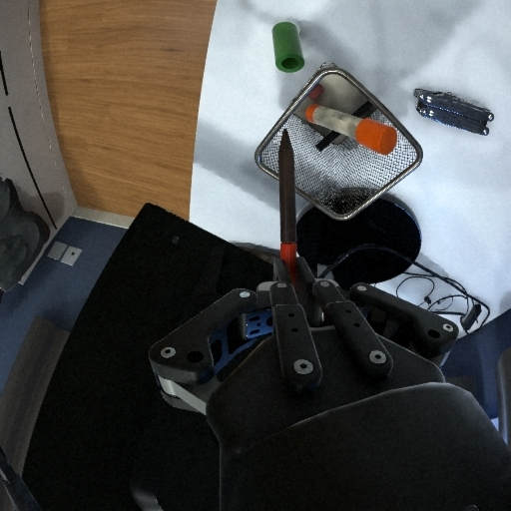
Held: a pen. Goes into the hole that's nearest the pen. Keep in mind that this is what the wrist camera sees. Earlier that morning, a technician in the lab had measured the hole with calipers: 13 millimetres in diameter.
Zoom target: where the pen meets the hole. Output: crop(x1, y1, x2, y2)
crop(210, 0, 390, 180)
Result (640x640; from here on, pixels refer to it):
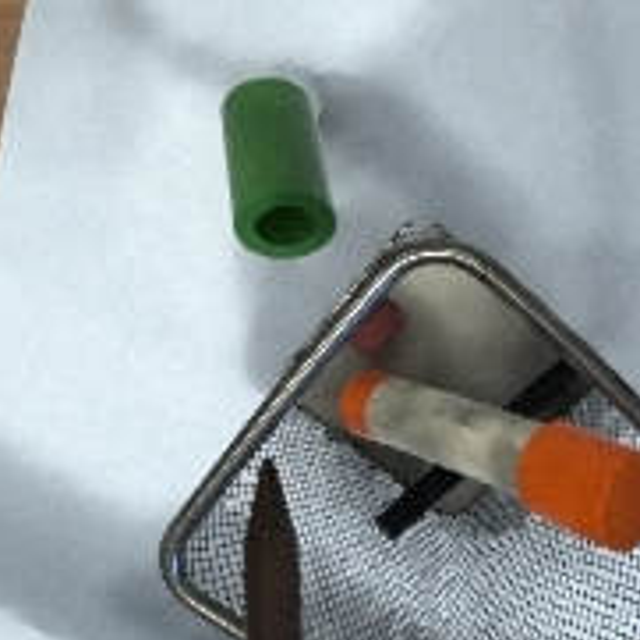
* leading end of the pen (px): (267, 459)
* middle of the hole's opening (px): (285, 226)
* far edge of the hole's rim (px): (287, 246)
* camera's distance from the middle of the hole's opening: 21.6 cm
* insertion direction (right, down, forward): [-0.03, -1.00, 0.07]
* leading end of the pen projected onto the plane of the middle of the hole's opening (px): (244, 229)
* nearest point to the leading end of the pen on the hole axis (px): (314, 455)
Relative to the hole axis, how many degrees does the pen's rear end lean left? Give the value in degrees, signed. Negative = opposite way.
2
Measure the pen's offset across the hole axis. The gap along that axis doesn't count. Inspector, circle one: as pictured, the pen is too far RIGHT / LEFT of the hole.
Left
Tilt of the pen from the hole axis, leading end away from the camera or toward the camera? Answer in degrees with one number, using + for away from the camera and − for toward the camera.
-12
